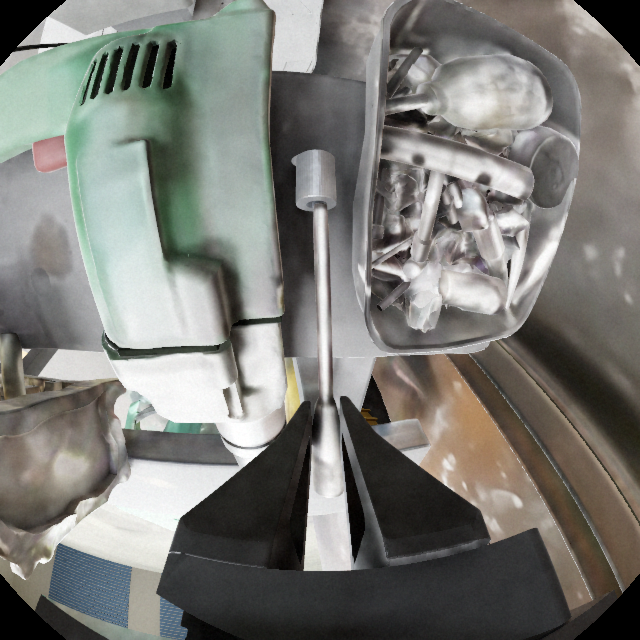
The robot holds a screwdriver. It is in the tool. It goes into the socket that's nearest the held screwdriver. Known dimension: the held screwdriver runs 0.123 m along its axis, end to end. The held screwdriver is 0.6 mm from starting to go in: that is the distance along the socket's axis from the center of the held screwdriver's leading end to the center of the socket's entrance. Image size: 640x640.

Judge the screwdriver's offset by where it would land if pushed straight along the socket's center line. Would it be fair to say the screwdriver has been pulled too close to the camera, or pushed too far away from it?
pulled
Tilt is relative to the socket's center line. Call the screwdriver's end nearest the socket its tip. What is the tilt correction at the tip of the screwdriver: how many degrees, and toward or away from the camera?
8° away from the camera
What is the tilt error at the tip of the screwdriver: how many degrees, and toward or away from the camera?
8° toward the camera
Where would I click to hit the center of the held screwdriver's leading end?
x=320, y=203
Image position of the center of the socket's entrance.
x=316, y=204
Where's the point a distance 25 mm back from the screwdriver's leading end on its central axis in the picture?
x=322, y=270
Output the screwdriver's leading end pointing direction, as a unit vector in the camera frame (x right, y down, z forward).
[-0.03, -0.99, -0.15]
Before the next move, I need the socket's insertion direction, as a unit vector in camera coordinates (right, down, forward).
[-0.02, -1.00, -0.01]
